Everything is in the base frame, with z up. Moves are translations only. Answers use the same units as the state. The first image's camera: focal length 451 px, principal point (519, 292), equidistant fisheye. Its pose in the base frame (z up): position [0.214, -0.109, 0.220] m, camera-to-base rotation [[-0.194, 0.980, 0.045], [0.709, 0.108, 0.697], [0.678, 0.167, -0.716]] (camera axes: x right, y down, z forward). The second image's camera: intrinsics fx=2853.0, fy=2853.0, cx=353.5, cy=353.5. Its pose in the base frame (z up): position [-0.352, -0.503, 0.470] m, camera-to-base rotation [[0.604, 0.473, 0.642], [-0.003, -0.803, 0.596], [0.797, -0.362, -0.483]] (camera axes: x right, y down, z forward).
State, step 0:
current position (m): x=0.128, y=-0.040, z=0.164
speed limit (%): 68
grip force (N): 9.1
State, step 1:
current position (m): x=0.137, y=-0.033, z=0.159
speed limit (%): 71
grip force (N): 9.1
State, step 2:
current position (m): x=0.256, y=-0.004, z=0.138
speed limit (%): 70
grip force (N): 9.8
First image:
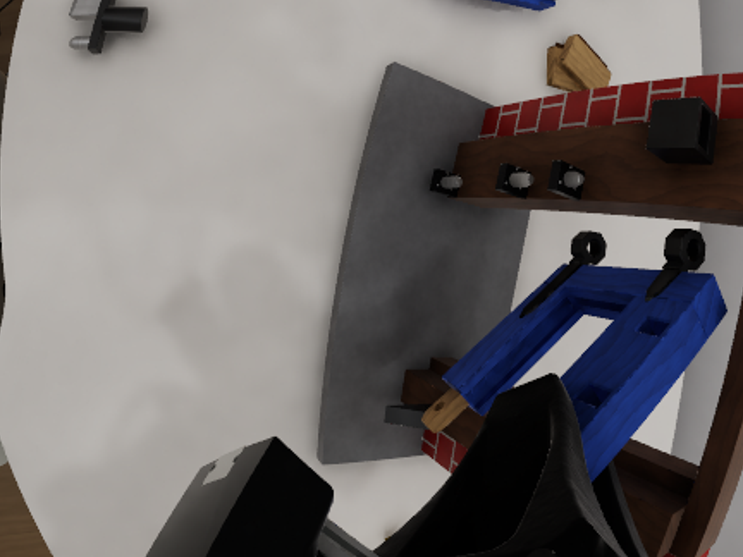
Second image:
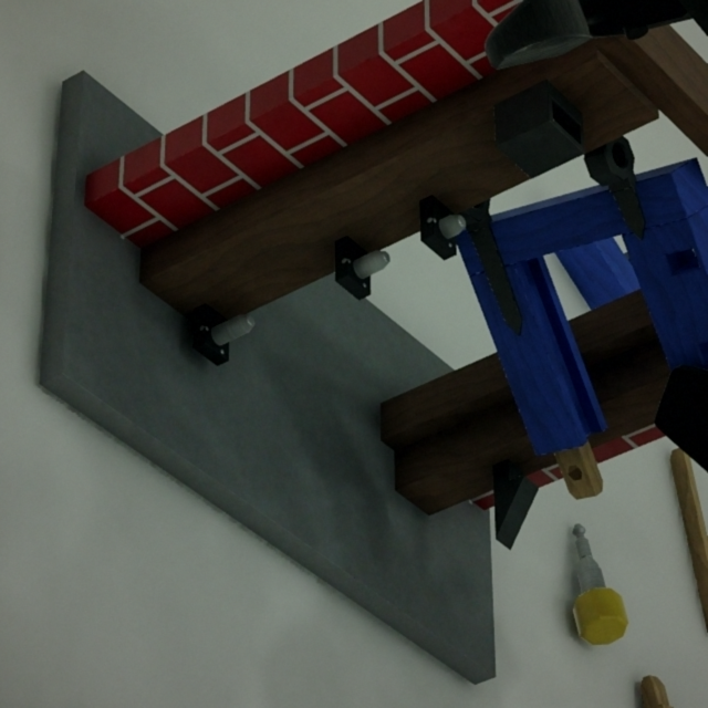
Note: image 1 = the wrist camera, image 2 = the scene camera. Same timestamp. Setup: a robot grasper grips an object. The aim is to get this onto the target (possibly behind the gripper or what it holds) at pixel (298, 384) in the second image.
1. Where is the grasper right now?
x=0.256, y=-0.004, z=0.138
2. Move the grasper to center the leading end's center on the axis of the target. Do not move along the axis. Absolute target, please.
x=0.244, y=0.003, z=0.138
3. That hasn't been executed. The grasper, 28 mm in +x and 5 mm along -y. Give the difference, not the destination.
x=0.028, y=-0.005, z=0.000
